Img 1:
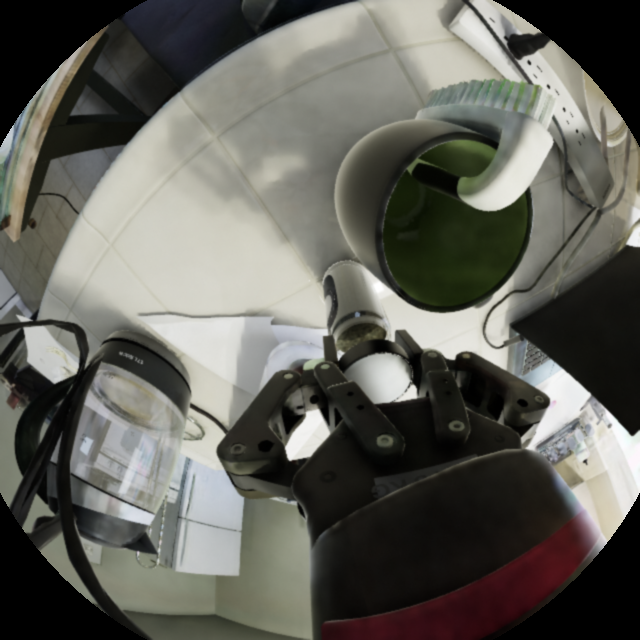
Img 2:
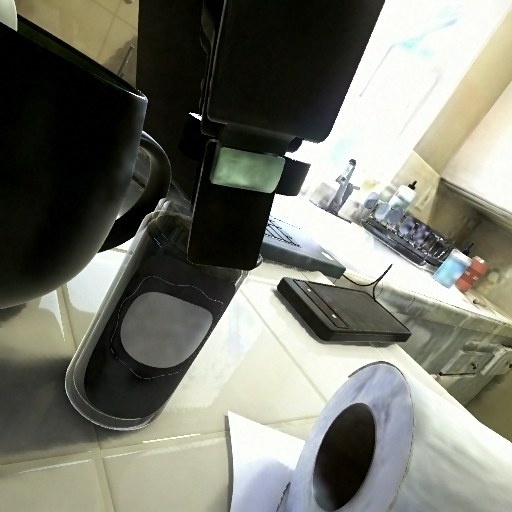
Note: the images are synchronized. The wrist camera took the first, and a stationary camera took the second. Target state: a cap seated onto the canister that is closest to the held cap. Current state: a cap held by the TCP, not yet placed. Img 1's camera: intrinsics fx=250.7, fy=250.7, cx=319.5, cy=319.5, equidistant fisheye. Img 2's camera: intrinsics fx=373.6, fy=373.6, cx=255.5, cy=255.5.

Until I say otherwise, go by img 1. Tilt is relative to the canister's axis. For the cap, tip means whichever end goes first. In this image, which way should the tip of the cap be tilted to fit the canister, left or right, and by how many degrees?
Right, 2 degrees
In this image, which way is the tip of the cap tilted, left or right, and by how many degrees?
Left, 2 degrees
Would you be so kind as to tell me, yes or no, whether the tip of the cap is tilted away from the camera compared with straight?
Yes
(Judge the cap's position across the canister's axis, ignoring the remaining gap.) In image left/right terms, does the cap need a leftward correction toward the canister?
Yes
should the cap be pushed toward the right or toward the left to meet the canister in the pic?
toward the left
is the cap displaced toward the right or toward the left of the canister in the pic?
toward the right
